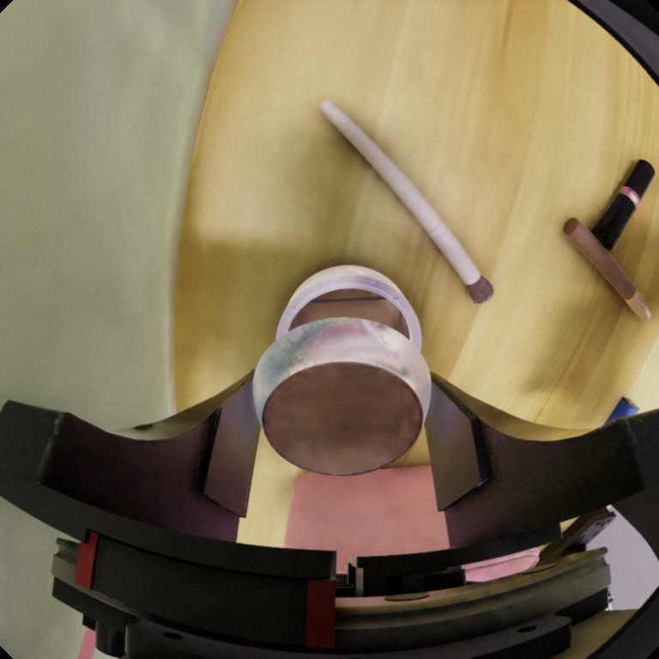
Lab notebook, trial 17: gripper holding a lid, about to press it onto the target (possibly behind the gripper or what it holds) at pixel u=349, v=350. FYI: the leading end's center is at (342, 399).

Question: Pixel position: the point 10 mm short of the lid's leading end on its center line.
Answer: (342, 415)

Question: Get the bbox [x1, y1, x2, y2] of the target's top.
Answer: [281, 284, 415, 404]

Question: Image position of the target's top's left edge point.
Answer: (281, 352)

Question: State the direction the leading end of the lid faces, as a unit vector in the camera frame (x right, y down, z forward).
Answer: [0.02, -0.47, 0.88]

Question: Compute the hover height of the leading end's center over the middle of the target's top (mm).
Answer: 34.1

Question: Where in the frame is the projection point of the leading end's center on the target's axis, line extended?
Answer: (351, 389)

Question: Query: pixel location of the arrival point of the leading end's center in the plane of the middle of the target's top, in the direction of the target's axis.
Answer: (341, 359)

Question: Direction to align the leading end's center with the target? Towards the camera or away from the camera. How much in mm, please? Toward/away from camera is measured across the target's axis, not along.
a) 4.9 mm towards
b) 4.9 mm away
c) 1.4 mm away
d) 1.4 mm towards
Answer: a

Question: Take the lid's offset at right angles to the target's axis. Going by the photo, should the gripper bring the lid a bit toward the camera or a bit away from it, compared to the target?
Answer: A bit toward the camera, 4.9 mm.

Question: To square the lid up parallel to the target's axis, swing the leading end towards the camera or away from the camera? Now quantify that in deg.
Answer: 3° away

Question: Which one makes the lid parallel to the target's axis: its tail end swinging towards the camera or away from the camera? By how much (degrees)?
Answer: 3° towards
